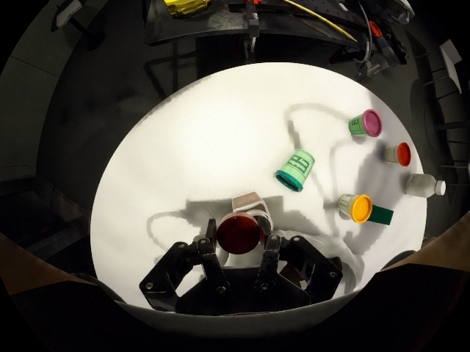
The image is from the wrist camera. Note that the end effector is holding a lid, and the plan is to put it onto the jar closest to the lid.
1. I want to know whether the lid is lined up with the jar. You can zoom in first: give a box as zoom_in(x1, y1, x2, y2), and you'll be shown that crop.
zoom_in(200, 170, 310, 280)
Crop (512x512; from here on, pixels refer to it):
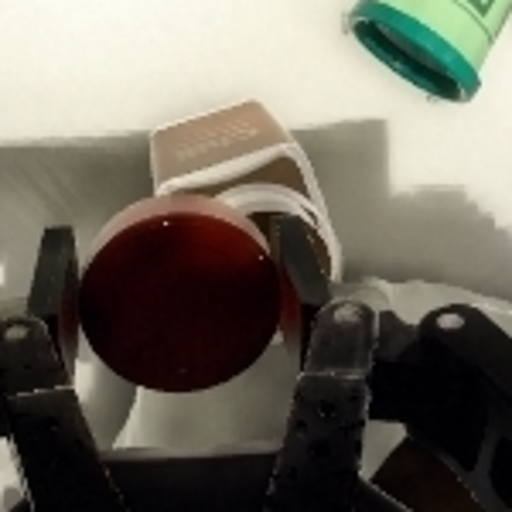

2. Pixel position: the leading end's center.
(178, 282)

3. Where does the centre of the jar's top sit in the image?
(264, 275)

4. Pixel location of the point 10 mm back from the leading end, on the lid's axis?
(180, 300)

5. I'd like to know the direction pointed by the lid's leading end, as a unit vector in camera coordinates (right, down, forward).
[-0.02, -0.10, 1.00]

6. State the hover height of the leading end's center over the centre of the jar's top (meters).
0.004 m

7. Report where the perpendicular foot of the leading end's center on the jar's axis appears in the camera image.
(267, 282)

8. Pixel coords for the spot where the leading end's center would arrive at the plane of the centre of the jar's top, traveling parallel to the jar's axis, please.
(177, 275)

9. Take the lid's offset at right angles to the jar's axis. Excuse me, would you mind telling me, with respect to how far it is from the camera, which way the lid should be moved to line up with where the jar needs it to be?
Farther from the camera

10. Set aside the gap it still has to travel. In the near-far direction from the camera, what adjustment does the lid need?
Move it farther from the camera.

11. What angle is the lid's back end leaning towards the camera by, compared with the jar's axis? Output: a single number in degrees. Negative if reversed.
-1
